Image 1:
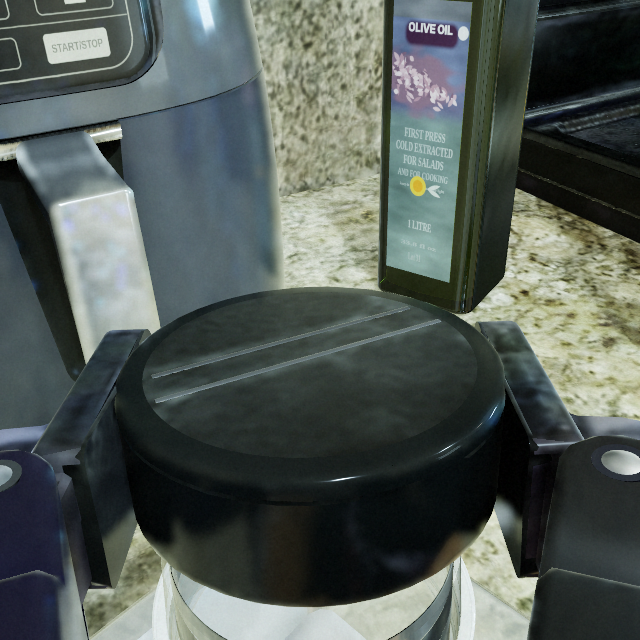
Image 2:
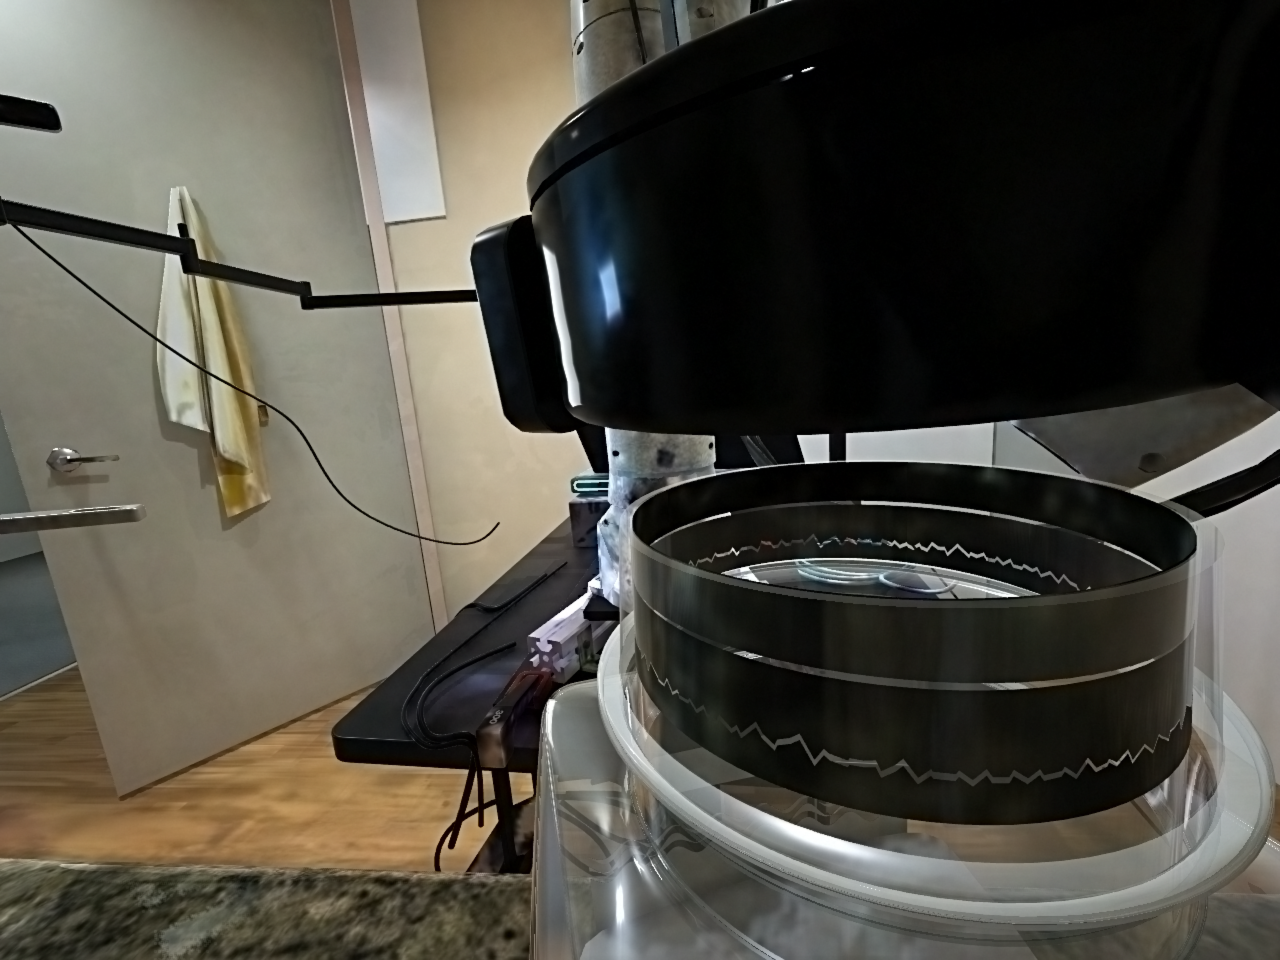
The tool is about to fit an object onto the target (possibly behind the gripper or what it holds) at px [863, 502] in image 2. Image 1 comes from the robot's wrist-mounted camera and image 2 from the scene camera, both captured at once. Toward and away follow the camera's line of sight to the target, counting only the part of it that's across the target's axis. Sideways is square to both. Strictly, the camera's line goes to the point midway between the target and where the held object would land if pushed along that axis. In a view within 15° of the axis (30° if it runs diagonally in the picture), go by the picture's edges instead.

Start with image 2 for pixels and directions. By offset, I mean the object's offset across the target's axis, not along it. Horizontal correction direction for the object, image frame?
right
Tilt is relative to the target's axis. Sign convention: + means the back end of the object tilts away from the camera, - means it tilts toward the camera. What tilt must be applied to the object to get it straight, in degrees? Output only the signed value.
+6
